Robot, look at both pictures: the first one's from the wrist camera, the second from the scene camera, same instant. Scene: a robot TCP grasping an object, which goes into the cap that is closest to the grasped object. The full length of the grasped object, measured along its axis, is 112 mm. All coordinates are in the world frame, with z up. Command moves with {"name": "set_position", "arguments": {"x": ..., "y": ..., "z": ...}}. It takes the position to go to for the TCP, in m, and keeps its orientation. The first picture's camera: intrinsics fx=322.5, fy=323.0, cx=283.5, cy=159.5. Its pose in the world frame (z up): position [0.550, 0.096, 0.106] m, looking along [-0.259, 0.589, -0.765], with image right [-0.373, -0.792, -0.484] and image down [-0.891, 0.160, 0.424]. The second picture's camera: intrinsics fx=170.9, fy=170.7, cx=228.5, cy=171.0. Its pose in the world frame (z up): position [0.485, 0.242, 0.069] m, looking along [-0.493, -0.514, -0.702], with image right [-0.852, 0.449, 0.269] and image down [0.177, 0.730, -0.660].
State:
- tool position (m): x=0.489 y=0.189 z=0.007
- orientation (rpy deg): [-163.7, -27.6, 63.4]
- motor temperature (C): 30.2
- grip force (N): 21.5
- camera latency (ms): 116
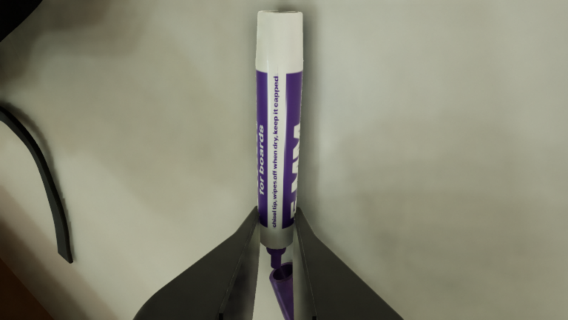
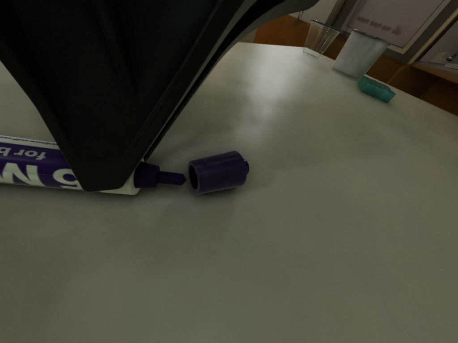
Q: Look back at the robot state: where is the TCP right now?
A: x=0.489 y=0.189 z=0.007

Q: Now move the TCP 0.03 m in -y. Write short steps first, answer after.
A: Now at x=0.489 y=0.189 z=0.007
Move by x=0.000 y=-0.030 z=0.000
x: 0.489 + 0.000 = 0.489
y: 0.189 - 0.030 = 0.159
z: 0.007 + 0.000 = 0.007
Answer: {"name": "set_position", "arguments": {"x": 0.489, "y": 0.159, "z": 0.007}}

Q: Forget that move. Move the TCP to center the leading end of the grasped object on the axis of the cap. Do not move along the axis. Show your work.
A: Now at x=0.489 y=0.189 z=0.007
Move by x=0.000 y=-0.002 z=-0.002
x: 0.489 + 0.000 = 0.489
y: 0.189 - 0.002 = 0.187
z: 0.007 - 0.002 = 0.005
Answer: {"name": "set_position", "arguments": {"x": 0.489, "y": 0.187, "z": 0.005}}
